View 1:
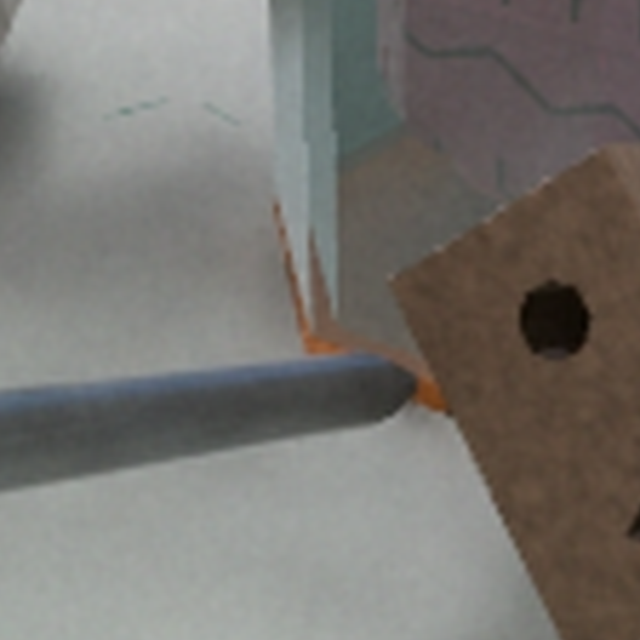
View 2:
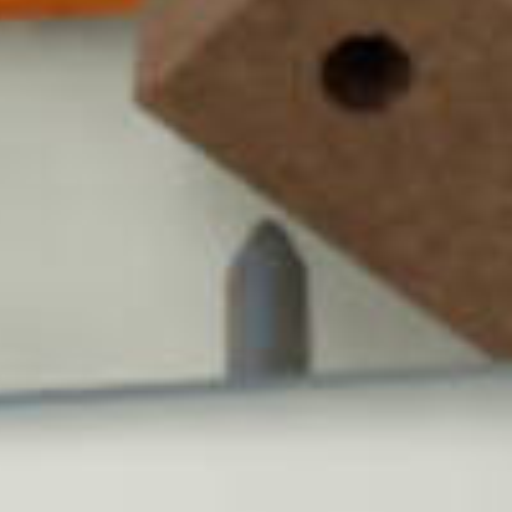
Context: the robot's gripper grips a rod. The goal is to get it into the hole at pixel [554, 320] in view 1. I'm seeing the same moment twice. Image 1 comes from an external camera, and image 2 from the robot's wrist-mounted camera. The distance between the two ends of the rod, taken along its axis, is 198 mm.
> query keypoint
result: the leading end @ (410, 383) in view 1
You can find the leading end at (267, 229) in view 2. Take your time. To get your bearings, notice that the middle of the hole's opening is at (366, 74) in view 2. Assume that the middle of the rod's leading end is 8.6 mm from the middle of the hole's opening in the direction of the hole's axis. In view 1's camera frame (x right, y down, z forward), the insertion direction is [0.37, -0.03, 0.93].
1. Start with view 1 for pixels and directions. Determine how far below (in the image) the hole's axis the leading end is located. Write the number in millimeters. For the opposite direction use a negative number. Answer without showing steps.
3.1

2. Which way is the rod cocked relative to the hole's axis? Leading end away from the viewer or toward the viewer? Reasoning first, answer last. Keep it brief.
If it were straight, the rod would be seen about 32° from end-on
It's seen about 30° from end-on
Its tail end leans 32 - 30 = 2° toward the viewer, so its leading end points away from the viewer
=> away

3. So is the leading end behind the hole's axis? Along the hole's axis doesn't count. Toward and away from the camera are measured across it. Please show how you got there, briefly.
View 1: leading end at (410, 383), hole at (554, 320)
View 2: leading end at (267, 229), hole at (366, 74)
Let g be the gap along the axis, d the offset away from view 1's camera, and s the offset downward in view 1
s ≈ 3.1 mm
In view 1 it looks 13.2 mm out along the axis: 0.45 g + 0.89 d - 0.02 s = 13.2
In view 2 it looks -7.7 mm across the axis (right is positive): -0.87 d + 0.49 s = -7.7
Solving: g = 8.5 mm, d = 10.6 mm
=> yes
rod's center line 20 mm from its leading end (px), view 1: (276, 402)
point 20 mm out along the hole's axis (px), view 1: (440, 339)
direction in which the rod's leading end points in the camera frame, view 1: [0.34, 0.00, 0.94]
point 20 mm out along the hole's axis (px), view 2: (370, 233)
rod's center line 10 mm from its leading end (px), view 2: (268, 307)
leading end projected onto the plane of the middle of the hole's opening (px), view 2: (268, 161)
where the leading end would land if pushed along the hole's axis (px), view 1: (459, 372)

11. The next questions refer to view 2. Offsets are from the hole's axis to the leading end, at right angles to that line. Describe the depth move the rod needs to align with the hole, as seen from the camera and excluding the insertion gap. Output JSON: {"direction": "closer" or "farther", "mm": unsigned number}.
{"direction": "closer", "mm": 8.0}

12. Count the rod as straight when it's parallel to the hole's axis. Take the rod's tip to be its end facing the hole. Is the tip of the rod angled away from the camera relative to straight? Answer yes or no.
yes
